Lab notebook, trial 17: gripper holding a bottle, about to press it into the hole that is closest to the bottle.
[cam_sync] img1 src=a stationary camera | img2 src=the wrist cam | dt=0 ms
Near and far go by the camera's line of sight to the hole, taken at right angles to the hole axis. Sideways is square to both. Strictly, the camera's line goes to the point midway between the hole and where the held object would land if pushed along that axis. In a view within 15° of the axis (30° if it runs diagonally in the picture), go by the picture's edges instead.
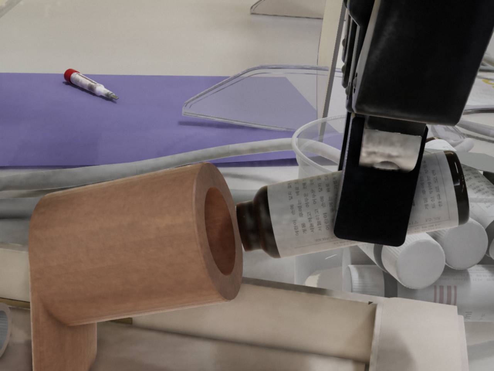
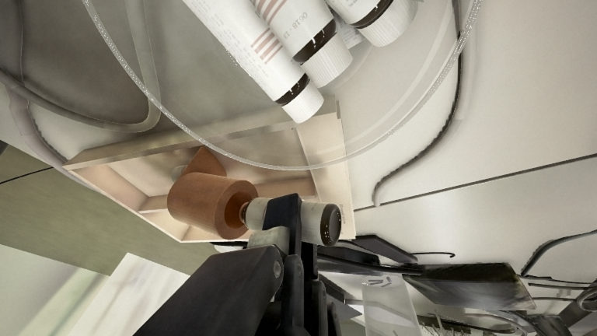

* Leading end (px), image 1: [242, 227]
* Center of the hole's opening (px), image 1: [220, 230]
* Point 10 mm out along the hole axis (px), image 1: [249, 225]
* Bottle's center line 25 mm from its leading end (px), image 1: [318, 213]
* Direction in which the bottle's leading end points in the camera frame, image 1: [-0.97, 0.19, 0.13]
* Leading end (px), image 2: [247, 212]
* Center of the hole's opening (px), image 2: [239, 209]
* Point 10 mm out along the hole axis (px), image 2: [249, 212]
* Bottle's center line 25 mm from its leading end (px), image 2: [273, 216]
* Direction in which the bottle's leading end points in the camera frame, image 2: [-0.85, 0.02, 0.53]
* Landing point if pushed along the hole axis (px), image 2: [240, 210]
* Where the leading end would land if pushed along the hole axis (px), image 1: [219, 231]

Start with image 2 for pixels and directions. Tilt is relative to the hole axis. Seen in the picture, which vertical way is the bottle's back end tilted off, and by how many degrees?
Up, 4.9°

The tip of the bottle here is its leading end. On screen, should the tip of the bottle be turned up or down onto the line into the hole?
up

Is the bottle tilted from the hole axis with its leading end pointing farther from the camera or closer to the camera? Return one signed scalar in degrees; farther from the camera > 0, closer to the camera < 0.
6.2

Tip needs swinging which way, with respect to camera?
Toward the camera.

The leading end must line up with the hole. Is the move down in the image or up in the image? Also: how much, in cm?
0.1 cm up
